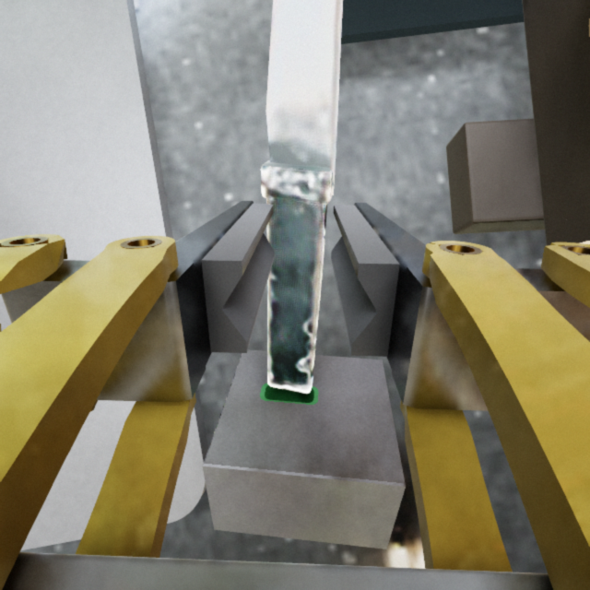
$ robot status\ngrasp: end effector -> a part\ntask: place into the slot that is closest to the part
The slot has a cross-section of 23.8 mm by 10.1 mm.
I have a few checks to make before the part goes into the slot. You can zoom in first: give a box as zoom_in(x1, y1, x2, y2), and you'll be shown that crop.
zoom_in(220, 240, 410, 430)
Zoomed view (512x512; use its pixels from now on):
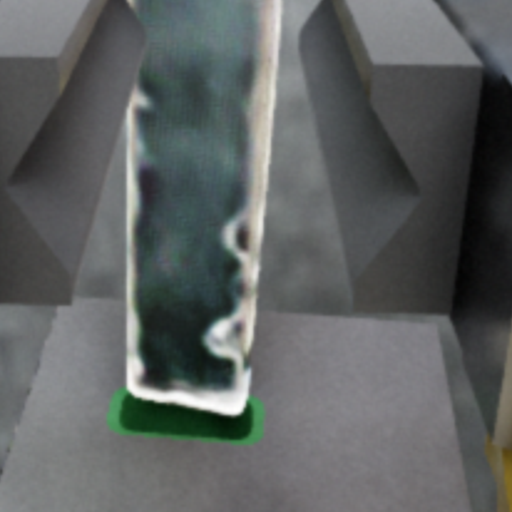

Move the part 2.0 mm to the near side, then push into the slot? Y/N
No. Twist the part 7.7° counterclockwise, as seen from its tail end. Then make that move, and push it straight in.

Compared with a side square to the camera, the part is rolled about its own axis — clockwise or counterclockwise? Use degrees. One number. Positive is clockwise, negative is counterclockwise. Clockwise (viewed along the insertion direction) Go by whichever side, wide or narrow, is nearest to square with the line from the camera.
12.4

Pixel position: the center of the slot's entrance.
[186, 414]

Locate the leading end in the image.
[187, 396]

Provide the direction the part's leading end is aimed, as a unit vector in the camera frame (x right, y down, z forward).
[-0.03, 0.87, 0.49]

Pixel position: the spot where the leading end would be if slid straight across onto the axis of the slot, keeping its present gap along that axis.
[186, 405]

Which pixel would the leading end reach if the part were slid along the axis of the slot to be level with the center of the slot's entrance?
[187, 405]

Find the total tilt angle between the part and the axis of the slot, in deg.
1.1°
